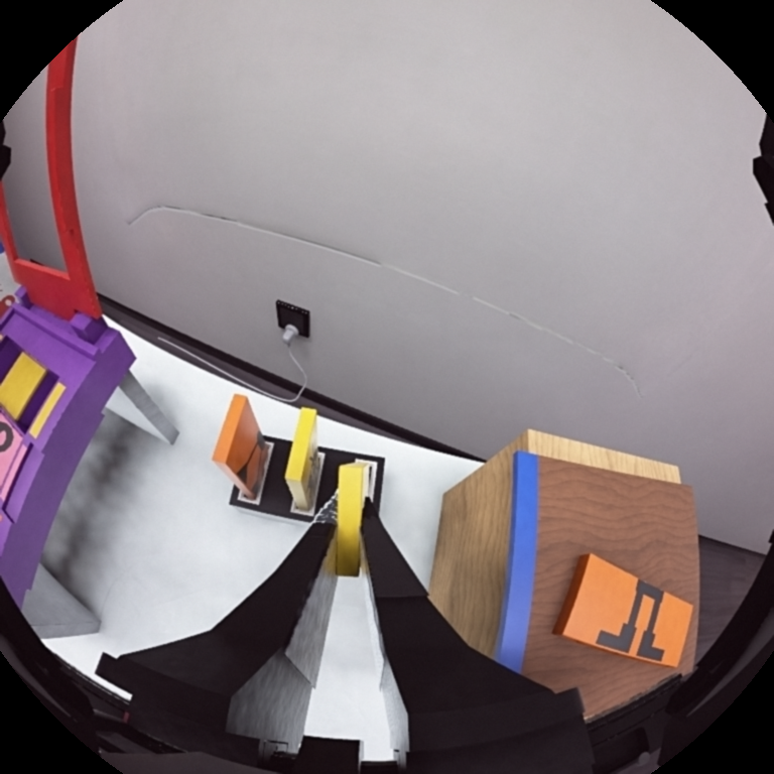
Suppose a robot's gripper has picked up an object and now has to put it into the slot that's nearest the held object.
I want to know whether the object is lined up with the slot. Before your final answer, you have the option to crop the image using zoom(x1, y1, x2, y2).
zoom(270, 280, 520, 530)
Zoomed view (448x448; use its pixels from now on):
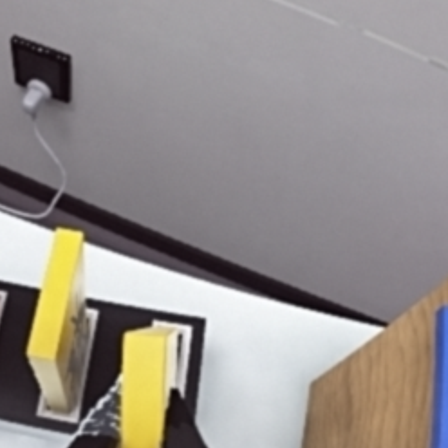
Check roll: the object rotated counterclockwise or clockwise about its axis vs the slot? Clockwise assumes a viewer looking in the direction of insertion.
Counterclockwise
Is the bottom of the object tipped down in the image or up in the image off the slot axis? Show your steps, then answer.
Bottom at (164, 379)
50 mm back along its center line: (155, 400)
If it were straight, that would be at (187, 331)
The difference has a component of 67.9 px down in the image
At about 4.05 px/mm, that's 67.9 / 4.05 = 16.8 mm
Its back end leans asin(16.8 / 50) = 20° that way, so its bottom points up in the image
Final answer: Up
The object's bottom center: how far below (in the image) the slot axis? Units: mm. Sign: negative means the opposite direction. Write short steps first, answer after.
Bottom at (164, 379), slot at (165, 378)
Gap along the axis ≈ 15.5 mm
Pushed straight in, it lands at (160, 389)
Its miss has a component of 11.0 px down in the image
Scale that way ≈ 2.78 px/mm
Offset = 11.0 / 2.78 = 4.0 mm
Final answer: 4.0
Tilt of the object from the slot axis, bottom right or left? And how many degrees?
8° right
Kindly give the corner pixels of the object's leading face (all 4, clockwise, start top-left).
(156, 325), (178, 327), (173, 431), (151, 430)
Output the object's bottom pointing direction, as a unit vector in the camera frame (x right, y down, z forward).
[-0.03, 0.22, 0.98]
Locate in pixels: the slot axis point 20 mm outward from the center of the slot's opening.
(172, 364)
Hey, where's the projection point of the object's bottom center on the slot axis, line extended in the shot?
(170, 367)
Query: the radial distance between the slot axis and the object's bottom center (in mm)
4.3
